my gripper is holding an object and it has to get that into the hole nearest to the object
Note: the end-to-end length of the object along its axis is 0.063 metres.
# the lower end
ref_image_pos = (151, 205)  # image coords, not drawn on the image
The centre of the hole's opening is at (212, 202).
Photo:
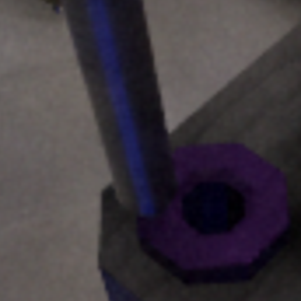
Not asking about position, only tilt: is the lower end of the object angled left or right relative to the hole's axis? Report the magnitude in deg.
1° right

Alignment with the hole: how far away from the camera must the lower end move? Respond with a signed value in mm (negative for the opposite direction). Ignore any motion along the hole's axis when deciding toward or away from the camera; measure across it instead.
0

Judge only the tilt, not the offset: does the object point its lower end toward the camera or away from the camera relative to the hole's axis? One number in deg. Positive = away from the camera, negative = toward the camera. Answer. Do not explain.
-1

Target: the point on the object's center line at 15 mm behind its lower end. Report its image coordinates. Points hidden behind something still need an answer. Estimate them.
(131, 121)

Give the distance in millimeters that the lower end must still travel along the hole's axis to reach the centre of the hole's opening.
1 mm

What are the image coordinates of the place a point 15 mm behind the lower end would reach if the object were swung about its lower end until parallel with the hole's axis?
(134, 122)

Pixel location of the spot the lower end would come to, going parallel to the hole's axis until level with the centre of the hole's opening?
(152, 211)
